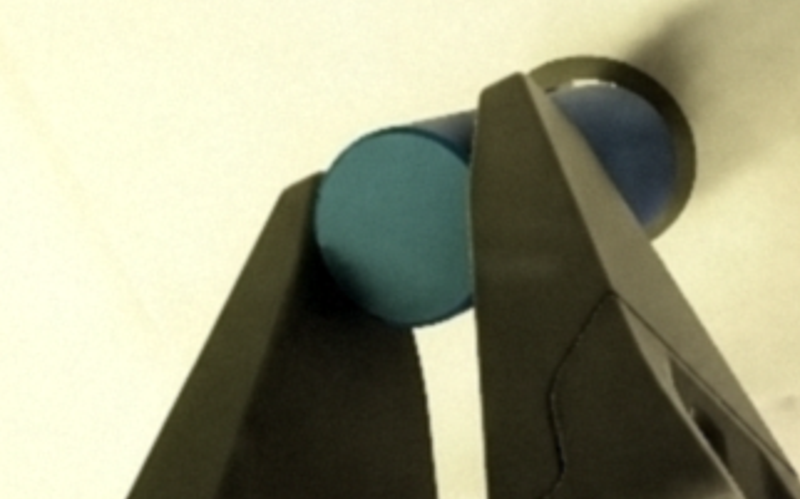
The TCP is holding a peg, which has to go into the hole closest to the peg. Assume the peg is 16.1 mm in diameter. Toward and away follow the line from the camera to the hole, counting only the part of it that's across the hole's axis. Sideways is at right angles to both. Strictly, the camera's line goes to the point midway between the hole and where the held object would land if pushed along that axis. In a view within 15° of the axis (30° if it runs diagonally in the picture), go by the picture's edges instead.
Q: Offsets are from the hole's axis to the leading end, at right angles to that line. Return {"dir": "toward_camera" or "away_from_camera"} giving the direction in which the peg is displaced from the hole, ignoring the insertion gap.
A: {"dir": "toward_camera"}
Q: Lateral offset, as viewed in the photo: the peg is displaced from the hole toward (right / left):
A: Right
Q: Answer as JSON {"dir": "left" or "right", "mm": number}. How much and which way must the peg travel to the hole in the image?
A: {"dir": "left", "mm": 1}
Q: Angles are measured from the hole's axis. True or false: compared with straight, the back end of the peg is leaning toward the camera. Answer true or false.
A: true
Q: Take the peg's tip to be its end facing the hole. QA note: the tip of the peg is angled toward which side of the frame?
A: Right
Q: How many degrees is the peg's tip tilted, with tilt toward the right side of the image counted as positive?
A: 14°
